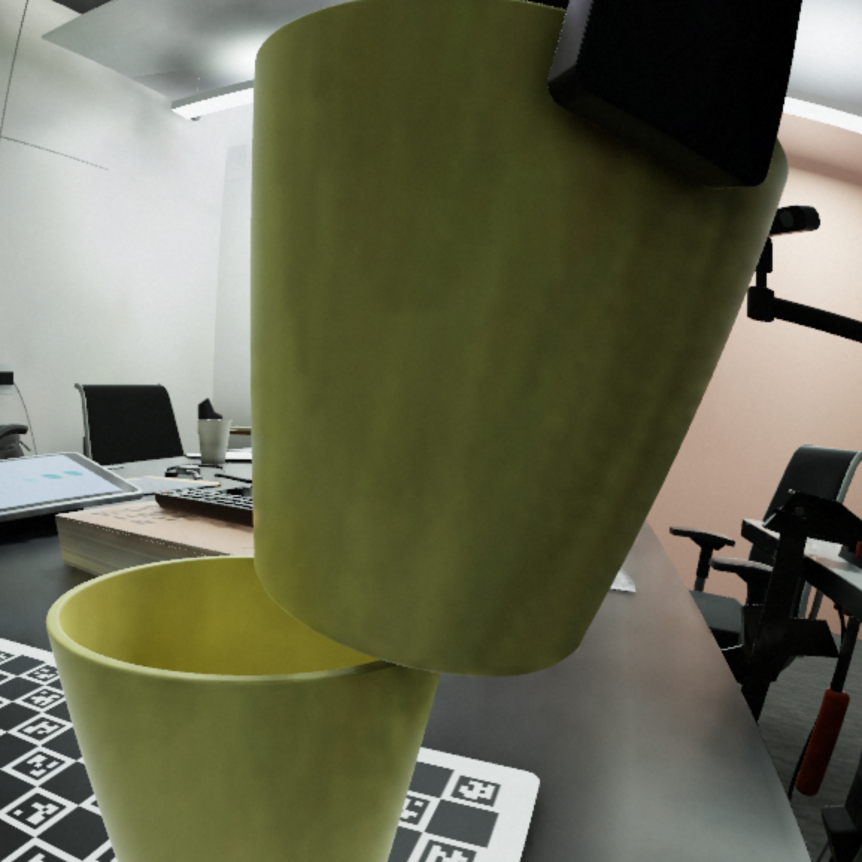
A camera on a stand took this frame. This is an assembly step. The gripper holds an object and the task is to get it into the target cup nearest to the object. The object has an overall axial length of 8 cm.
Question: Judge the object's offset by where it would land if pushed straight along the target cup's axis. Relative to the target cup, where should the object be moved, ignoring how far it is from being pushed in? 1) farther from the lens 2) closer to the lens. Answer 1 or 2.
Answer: 1

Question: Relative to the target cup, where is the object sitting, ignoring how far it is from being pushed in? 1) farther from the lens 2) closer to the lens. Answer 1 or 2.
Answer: 2

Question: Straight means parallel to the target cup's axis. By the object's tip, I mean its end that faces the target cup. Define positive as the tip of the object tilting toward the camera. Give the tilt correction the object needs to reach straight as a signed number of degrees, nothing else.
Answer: 11

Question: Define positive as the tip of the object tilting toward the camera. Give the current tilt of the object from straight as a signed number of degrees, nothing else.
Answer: -11

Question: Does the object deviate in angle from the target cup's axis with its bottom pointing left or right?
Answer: Left

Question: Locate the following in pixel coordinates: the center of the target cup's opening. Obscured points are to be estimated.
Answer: (249, 599)

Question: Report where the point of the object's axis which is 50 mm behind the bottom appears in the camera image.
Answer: (486, 296)

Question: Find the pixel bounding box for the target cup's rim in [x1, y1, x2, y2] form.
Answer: [59, 557, 438, 674]

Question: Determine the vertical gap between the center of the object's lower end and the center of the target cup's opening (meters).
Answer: 0.007 m

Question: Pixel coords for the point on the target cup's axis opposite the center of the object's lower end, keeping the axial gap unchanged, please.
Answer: (250, 564)

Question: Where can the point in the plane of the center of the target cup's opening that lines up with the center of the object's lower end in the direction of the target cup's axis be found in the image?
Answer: (417, 625)
